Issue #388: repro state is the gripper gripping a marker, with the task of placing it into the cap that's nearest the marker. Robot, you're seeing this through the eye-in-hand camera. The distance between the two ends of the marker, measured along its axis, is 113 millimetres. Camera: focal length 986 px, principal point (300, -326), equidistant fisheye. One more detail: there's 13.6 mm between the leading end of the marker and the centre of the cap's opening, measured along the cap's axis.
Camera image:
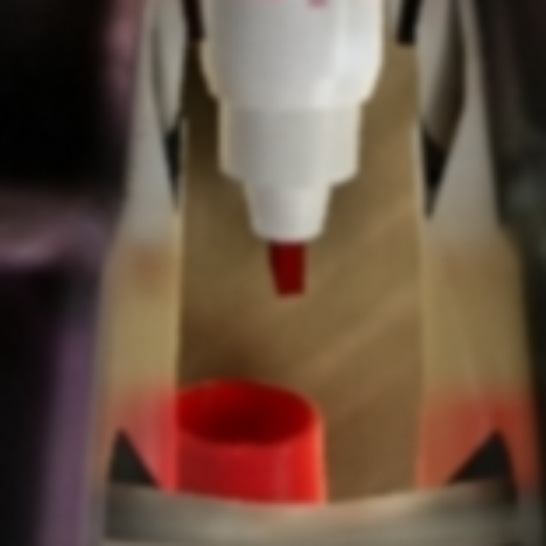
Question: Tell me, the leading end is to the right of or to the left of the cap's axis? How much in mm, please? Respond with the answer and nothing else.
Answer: Right, 4 mm
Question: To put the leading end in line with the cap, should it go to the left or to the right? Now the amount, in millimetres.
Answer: Left, 4 mm
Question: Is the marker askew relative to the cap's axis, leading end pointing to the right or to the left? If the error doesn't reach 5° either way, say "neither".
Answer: neither
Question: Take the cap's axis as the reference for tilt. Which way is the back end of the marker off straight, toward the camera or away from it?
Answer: Toward the camera, by 2.5°.
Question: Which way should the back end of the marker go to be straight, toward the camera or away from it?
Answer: Away from the camera, by 2.5°.
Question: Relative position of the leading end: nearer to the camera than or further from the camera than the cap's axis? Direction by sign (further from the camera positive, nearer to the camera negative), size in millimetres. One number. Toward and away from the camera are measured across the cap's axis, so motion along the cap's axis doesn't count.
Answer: 2
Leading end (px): (287, 291)
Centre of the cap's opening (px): (240, 413)
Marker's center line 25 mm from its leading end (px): (293, 49)
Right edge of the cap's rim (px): (312, 415)
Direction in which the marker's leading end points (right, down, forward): [-0.02, 0.98, -0.20]
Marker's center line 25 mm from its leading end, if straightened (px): (294, 47)
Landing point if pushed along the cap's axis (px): (284, 407)
